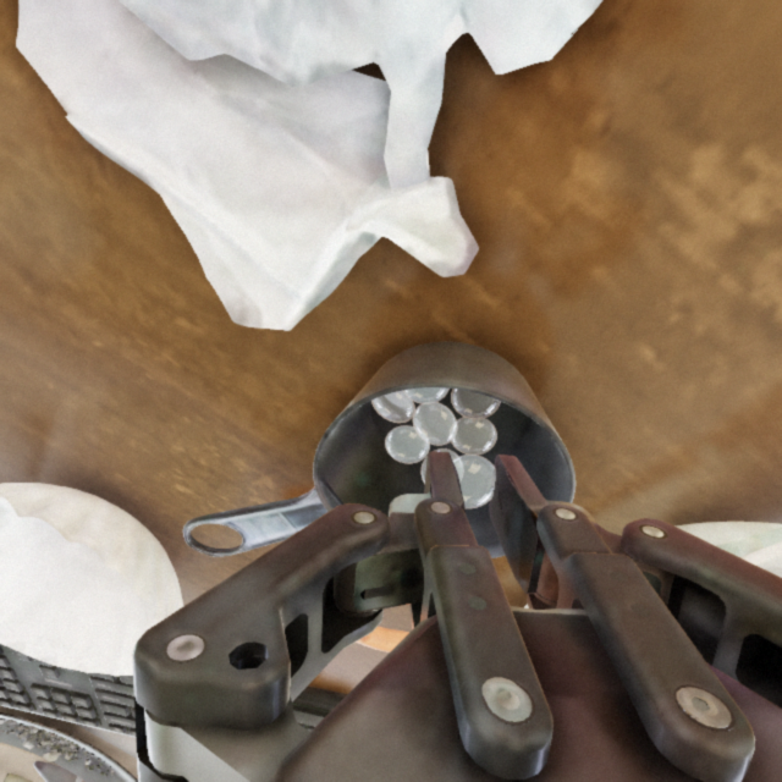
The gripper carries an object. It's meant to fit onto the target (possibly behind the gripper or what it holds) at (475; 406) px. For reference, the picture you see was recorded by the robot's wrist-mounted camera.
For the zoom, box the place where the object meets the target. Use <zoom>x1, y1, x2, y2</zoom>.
<zoom>400, 360, 570, 530</zoom>
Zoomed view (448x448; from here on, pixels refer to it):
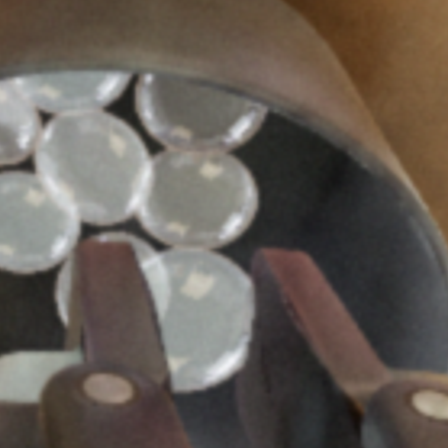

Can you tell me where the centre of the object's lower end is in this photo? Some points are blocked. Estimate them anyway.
(179, 305)

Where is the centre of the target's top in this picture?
(199, 122)

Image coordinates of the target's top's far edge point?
(197, 153)

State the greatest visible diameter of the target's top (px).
81

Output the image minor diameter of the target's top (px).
62

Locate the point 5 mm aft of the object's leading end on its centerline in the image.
(185, 327)

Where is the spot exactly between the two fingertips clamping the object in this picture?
(181, 318)

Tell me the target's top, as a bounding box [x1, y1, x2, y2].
[159, 91, 239, 153]

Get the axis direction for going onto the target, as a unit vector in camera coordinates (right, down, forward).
[0.16, -0.59, 0.79]

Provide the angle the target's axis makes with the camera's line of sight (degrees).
38

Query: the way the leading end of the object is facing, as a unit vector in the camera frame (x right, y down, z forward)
[0.00, -0.37, 0.93]

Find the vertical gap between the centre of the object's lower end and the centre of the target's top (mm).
33

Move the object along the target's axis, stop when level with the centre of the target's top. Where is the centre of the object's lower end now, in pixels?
(190, 141)

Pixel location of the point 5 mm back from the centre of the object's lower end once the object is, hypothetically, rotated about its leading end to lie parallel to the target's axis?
(177, 335)

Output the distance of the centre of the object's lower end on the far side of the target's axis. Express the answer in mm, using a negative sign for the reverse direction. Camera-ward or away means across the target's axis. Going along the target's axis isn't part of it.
4

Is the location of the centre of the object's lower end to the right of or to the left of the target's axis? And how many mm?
1 mm left

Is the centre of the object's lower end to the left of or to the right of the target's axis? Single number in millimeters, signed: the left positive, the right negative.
1

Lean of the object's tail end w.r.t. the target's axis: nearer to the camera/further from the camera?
nearer

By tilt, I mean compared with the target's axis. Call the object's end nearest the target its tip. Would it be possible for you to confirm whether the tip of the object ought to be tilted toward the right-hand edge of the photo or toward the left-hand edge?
It ought to be tilted toward the right-hand edge.

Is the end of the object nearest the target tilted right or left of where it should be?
left

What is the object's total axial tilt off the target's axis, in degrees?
18
